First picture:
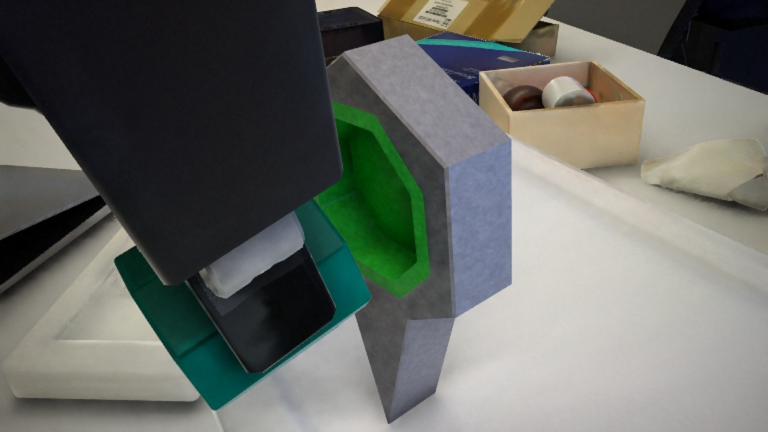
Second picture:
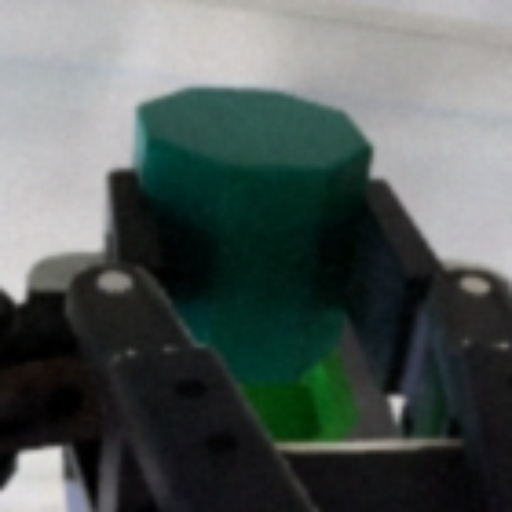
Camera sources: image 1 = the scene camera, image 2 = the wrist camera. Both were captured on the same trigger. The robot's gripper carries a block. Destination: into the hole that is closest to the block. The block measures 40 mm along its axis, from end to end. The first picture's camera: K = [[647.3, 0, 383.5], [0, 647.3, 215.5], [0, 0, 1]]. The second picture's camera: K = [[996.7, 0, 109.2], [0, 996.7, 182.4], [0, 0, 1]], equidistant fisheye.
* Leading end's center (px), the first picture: (319, 237)
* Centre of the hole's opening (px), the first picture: (360, 202)
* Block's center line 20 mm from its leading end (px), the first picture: (246, 285)
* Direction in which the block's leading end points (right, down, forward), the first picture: [0.78, -0.54, 0.32]
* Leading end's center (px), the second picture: (230, 327)
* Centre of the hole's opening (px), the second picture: (225, 388)
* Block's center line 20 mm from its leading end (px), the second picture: (242, 230)
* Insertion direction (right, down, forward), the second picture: [0.03, 0.78, 0.63]
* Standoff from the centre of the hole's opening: 11.8 mm
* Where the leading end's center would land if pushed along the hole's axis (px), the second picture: (226, 368)
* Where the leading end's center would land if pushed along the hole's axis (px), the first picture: (360, 218)

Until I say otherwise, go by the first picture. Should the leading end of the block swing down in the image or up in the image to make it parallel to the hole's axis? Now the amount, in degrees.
Down, 10 deg

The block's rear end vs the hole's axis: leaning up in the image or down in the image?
Down

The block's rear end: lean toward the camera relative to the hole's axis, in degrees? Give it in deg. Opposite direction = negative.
-12

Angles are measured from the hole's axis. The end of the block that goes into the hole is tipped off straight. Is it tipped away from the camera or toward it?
toward

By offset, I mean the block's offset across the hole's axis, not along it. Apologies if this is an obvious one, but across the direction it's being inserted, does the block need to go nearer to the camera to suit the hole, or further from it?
nearer

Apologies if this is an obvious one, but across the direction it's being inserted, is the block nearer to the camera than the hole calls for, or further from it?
further

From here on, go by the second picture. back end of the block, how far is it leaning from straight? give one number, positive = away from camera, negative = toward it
+15°
